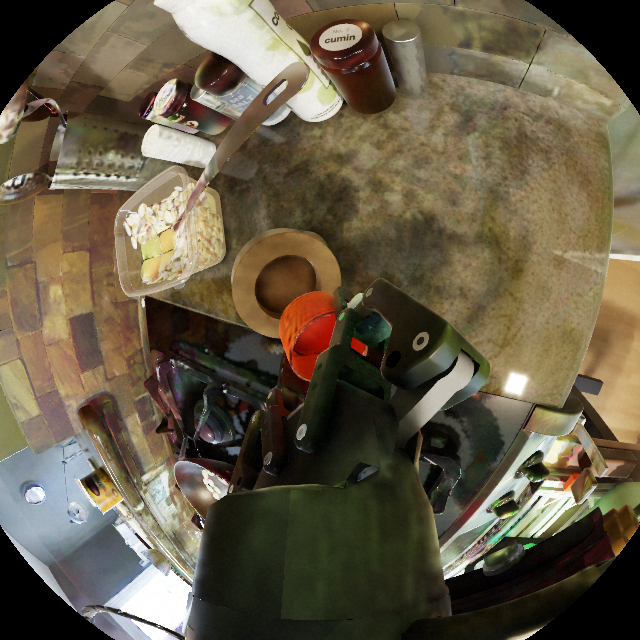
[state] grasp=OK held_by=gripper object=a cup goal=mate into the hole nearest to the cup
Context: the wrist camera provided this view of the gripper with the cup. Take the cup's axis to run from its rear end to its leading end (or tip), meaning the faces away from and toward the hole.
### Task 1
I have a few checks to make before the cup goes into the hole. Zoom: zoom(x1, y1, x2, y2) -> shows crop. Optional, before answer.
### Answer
zoom(210, 200, 410, 400)
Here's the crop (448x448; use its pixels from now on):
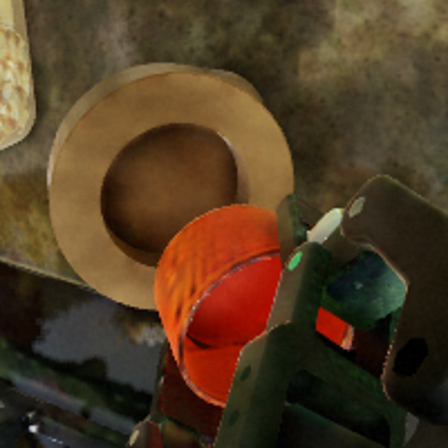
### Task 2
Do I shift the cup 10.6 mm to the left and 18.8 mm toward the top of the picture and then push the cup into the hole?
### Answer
Not yet. Swing the cup's rear end 4.3 degrees toward the top of the picture, pivoting on its leading end. Then make that move, and guide it straight in.
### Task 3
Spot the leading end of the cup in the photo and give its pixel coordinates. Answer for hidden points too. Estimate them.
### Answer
(229, 275)
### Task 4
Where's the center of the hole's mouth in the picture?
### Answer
(177, 198)
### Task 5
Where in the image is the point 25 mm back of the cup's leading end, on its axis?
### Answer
(258, 318)
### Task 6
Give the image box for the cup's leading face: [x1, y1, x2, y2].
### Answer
[153, 203, 300, 339]
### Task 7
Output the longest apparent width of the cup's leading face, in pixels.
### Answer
156 px
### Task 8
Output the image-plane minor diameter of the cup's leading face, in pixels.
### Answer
126 px
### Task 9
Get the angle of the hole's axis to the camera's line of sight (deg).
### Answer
22.5 degrees
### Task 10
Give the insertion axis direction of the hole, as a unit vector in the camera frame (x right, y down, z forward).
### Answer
[-0.32, -0.42, 0.85]
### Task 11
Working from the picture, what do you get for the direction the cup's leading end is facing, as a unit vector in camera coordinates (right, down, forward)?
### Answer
[-0.36, -0.48, 0.80]
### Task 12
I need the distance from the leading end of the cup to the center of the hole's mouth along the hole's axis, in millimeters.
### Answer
24.6 mm
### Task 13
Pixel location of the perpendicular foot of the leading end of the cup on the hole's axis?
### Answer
(195, 224)
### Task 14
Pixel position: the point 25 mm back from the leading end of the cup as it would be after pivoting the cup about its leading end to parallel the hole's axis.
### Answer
(256, 313)
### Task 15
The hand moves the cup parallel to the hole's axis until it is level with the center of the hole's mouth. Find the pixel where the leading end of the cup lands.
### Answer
(208, 245)
